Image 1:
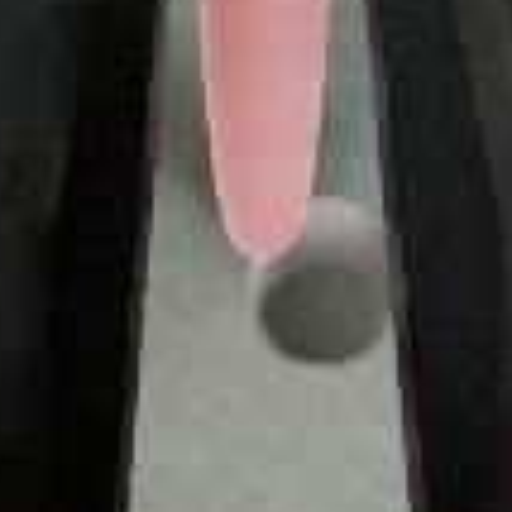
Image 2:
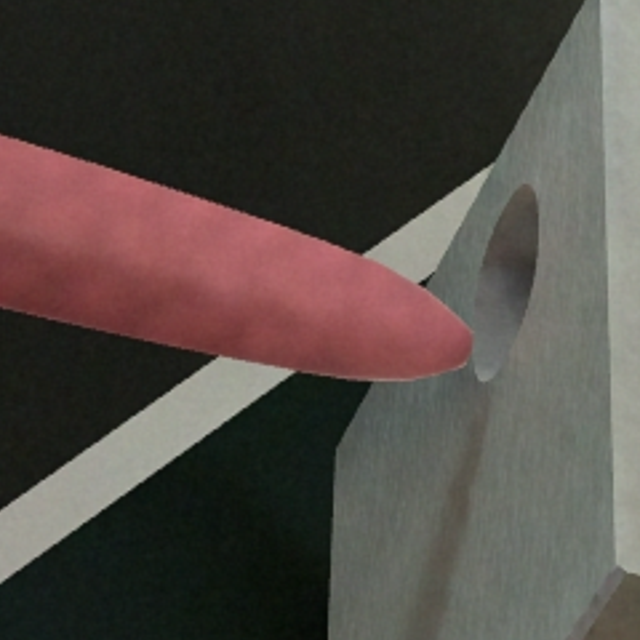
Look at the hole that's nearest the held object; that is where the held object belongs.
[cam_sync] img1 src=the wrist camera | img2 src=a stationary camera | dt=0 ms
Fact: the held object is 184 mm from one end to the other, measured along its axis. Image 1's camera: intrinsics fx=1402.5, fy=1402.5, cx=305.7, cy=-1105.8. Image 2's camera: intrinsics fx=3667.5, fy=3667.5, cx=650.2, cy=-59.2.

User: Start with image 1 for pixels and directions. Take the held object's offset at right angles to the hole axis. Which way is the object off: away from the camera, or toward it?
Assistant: away
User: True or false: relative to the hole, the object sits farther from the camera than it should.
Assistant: True
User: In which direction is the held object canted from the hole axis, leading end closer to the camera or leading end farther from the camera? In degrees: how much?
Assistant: Farther, 1°
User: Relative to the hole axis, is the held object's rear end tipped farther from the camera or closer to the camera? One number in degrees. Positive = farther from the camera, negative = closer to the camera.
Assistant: -1
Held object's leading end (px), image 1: (263, 246)
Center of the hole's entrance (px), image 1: (322, 277)
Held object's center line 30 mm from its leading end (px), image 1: (263, 52)
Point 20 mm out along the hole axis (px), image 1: (323, 147)
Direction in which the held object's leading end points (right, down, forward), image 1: [-0.01, 0.94, 0.35]
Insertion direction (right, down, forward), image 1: [0.00, 0.94, 0.33]
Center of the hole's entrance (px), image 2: (504, 282)
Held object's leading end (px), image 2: (467, 348)
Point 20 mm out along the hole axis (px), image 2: (236, 214)
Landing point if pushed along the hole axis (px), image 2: (498, 356)
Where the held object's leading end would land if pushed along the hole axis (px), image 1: (264, 261)
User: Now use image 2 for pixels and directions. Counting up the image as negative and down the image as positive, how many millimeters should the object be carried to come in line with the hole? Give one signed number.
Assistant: -5.1 mm
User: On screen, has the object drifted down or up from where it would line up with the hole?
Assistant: Down
